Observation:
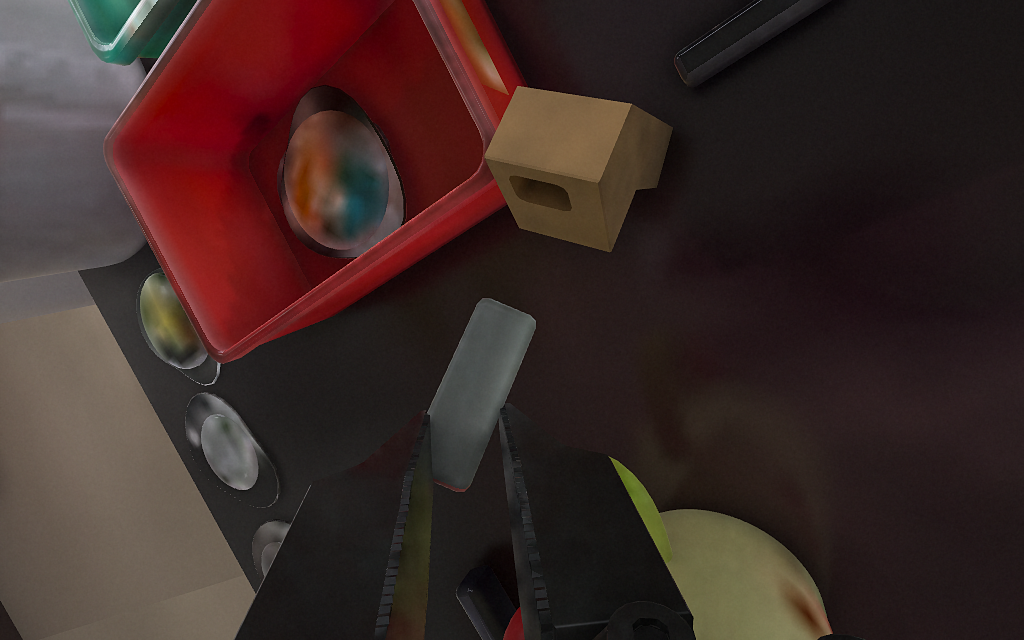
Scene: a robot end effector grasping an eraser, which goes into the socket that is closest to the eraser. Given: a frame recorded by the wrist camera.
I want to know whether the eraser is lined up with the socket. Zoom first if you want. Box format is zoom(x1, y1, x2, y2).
zoom(280, 90, 830, 640)
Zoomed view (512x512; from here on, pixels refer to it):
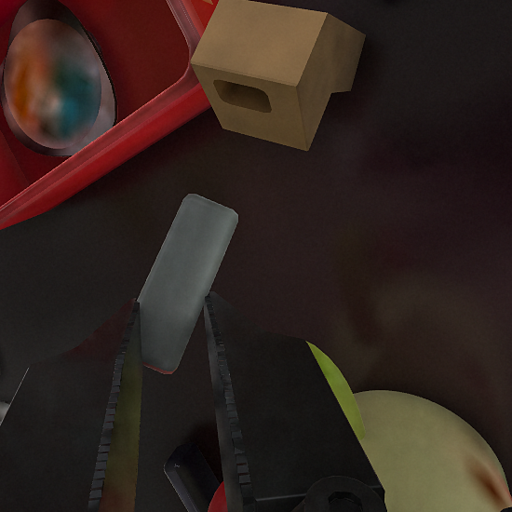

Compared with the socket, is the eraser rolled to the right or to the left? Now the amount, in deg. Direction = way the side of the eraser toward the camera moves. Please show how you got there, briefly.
Across its leading end, its midline runs from (188, 194) to (239, 215)
Matched to the socket, that would run from (189, 197) to (238, 212)
So it's rolled about 19° to the right
So: Right, 19 degrees

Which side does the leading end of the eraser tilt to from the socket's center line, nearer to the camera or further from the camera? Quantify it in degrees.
Further, 4 degrees

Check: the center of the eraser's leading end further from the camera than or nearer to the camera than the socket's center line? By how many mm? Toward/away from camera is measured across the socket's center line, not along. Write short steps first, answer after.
Leading end at (213, 205), socket at (242, 96)
Gap along the axis ≈ 30.0 mm
Pushed straight in, it lands at (263, 89)
Its miss has a component of 15.0 px nearer to the camera
Scale that way ≈ 1.94 px/mm
Offset = 15.0 / 1.94 = 7.7 mm
So: Nearer, 7.7 mm

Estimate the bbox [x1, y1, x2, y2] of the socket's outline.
[213, 79, 271, 112]

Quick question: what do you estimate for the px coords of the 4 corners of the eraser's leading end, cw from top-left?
(188, 188), (241, 210), (236, 220), (187, 200)

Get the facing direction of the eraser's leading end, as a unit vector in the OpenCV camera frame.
[0.38, -0.88, 0.28]

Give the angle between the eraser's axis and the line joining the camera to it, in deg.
73 degrees
